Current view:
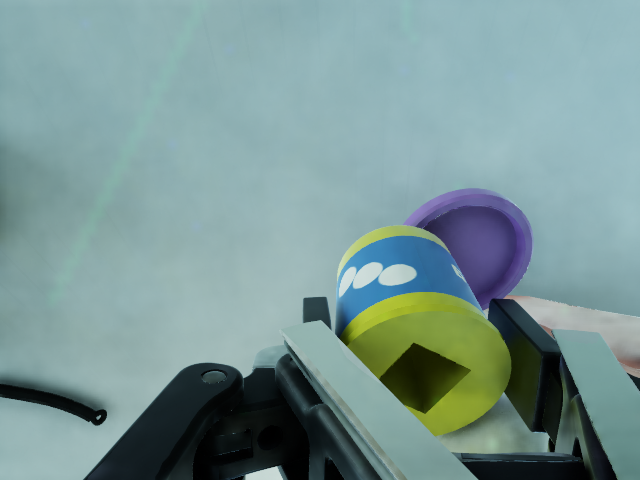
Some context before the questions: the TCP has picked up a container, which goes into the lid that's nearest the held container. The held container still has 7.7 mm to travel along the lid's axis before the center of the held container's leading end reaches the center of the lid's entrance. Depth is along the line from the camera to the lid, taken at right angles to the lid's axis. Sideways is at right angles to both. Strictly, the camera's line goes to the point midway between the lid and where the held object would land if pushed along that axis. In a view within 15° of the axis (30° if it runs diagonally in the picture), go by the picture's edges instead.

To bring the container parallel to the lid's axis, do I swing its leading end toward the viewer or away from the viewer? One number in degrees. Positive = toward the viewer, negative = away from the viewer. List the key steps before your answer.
Leading end at (394, 271)
30 mm back along its center line: (408, 332)
If it were straight, that would be at (419, 327)
The difference has a component of 0.7 px away from the viewer
At about 2.7 px/mm, that's 0.7 / 2.7 = 0.3 mm
Its rear end leans asin(0.3 / 30) = 1° that way, so its leading end points toward the viewer
=> -1
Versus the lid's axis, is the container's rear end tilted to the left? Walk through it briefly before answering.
Leading end at (394, 271)
30 mm back along its center line: (408, 332)
If it were straight, that would be at (419, 327)
The difference has a component of 11.8 px to the left
At about 3.48 px/mm, that's 11.8 / 3.48 = 3.4 mm
Its rear end leans asin(3.4 / 30) = 7° that way, so its leading end points to the right
=> Yes
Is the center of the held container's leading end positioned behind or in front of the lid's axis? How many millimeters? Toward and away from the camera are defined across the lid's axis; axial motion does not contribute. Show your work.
Leading end at (394, 271), lid at (464, 261)
Gap along the axis ≈ 7.7 mm
Pushed straight in, it lands at (388, 260)
Its miss has a component of 37.6 px toward the viewer
Scale that way ≈ 2.35 px/mm
Offset = 37.6 / 2.35 = 16.0 mm
=> In front, 16.0 mm
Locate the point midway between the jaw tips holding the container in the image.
(404, 324)
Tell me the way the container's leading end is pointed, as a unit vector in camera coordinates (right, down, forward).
[-0.03, -0.54, 0.84]
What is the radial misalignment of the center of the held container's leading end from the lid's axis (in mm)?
27.5 mm
